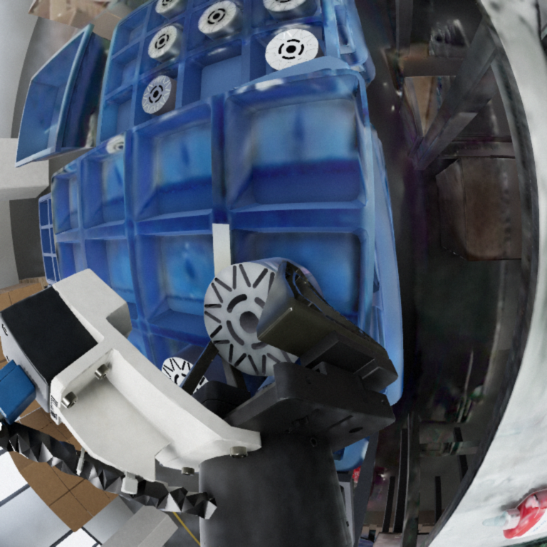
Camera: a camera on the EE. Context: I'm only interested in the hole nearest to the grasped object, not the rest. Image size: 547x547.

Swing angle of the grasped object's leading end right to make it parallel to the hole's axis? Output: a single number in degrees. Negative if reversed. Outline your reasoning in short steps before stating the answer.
Leading end at (277, 307)
30 mm back along its center line: (257, 317)
If it were straight, that would be at (260, 321)
The difference has a component of 3.0 px left
At about 1.4 px/mm, that's 3.0 / 1.4 = 2.1 mm
Its back end leans asin(2.1 / 30) = 4° that way, so its leading end points right
=> -4
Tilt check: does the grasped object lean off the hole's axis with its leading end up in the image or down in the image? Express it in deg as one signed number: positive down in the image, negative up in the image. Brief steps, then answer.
Leading end at (277, 307)
30 mm back along its center line: (257, 317)
If it were straight, that would be at (260, 321)
The difference has a component of 3.5 px up in the image
At about 1.4 px/mm, that's 3.5 / 1.4 = 2.5 mm
Its back end leans asin(2.5 / 30) = 5° that way, so its leading end points down in the image
=> 5
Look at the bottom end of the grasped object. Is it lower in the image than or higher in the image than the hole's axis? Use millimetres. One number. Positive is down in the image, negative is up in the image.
9.1
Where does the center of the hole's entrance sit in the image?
(294, 294)
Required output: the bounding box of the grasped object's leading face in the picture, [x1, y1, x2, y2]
[236, 257, 325, 352]
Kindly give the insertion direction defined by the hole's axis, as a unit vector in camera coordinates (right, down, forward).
[0.38, -0.21, 0.90]
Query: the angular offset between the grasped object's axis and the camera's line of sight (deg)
30°
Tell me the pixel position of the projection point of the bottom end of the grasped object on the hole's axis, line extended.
(291, 297)
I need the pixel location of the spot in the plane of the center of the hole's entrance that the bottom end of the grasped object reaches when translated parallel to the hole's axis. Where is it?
(281, 303)
